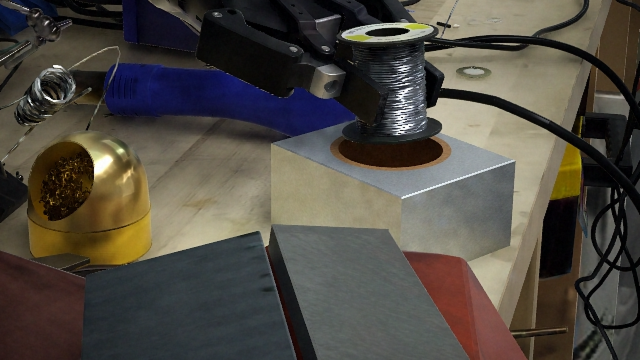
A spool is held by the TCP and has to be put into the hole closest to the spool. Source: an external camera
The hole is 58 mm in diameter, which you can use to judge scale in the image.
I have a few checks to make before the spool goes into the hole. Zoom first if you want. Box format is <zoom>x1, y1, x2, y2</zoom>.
<zoom>300, 0, 530, 230</zoom>
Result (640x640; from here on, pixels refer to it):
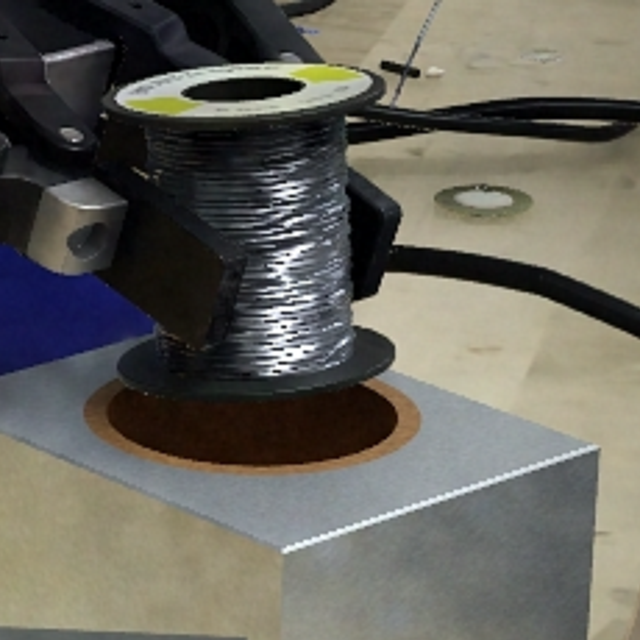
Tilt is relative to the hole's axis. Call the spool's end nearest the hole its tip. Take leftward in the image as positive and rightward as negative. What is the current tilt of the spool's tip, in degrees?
-5°
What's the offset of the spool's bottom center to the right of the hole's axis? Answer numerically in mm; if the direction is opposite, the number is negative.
0.5
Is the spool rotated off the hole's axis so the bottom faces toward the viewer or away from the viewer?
toward
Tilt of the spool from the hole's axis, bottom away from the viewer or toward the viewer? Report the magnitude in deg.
4° toward
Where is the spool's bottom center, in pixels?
(256, 364)
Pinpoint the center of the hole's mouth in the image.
(252, 414)
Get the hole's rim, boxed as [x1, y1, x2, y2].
[107, 365, 398, 466]
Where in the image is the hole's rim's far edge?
(253, 364)
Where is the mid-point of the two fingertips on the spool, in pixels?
(307, 282)
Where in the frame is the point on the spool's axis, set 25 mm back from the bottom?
(248, 241)
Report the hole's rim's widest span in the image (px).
291
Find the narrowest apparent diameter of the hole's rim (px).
101
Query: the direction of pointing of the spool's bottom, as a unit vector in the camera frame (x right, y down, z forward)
[0.07, 0.95, 0.29]
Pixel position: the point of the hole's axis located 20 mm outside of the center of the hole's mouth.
(255, 318)
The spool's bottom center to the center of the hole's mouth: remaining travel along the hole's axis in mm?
10.7 mm
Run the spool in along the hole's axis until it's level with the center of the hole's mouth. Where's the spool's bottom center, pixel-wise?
(254, 415)
